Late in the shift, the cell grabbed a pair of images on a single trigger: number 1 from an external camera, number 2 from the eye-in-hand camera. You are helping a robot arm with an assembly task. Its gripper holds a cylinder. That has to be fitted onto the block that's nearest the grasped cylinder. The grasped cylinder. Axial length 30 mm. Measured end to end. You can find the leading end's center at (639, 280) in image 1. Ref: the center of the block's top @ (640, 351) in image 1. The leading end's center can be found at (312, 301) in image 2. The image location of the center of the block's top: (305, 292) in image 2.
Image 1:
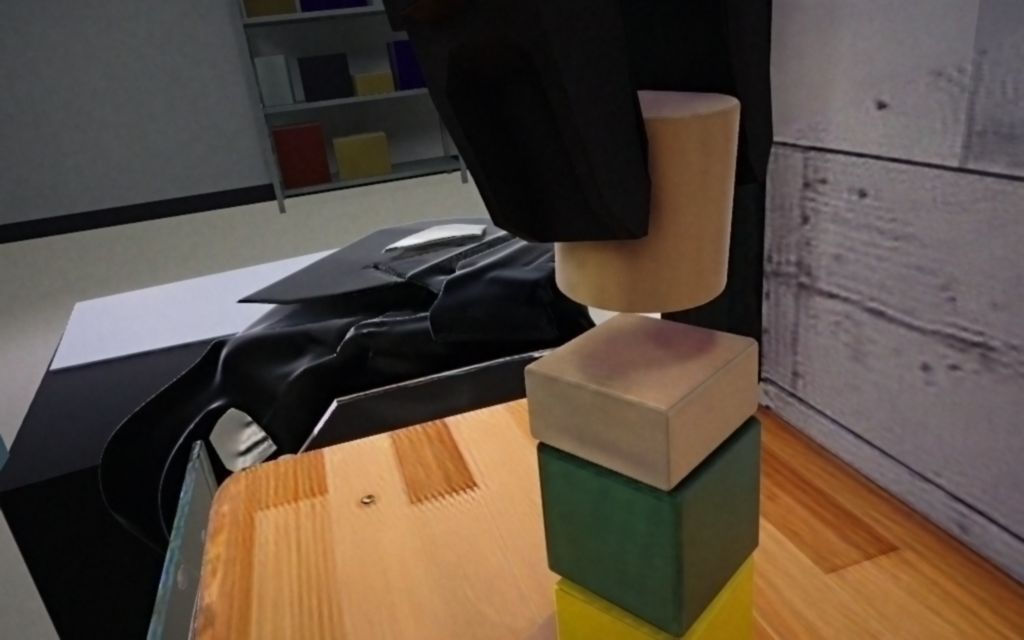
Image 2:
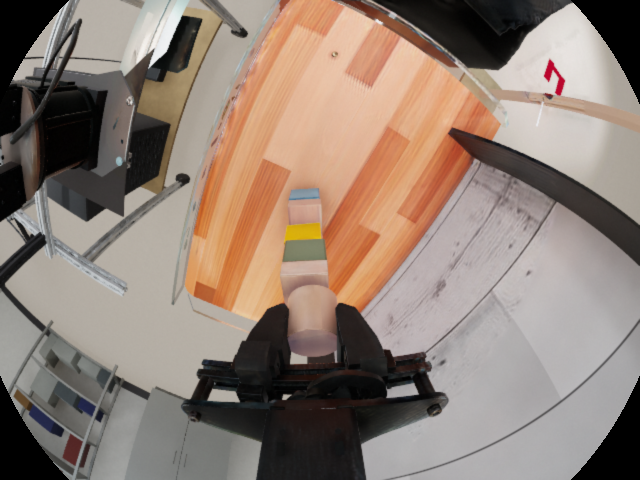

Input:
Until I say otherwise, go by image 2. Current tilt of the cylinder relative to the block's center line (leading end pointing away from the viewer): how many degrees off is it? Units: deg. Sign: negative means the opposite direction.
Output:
-4.3
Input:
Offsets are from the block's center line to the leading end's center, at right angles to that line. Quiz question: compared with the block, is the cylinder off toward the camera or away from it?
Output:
Toward it
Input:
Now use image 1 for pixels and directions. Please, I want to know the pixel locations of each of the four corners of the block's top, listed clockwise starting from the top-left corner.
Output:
(520, 365), (620, 308), (761, 337), (668, 410)
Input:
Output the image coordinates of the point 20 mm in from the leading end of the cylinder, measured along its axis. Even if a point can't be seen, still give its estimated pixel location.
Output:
(642, 166)
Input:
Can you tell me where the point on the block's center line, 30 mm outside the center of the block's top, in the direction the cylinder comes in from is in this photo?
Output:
(632, 178)
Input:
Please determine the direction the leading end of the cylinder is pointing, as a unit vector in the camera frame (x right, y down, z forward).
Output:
[0.05, 0.91, 0.42]
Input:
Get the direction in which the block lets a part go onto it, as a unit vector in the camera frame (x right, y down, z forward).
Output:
[0.11, 0.92, 0.37]
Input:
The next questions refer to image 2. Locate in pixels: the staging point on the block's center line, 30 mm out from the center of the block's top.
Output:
(304, 329)
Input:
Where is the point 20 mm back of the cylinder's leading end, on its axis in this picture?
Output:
(313, 328)
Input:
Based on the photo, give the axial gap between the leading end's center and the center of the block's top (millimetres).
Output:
11
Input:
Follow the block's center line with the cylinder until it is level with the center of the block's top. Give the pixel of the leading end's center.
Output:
(312, 288)
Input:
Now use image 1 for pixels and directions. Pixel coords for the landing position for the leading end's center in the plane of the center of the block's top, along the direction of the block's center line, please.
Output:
(641, 338)
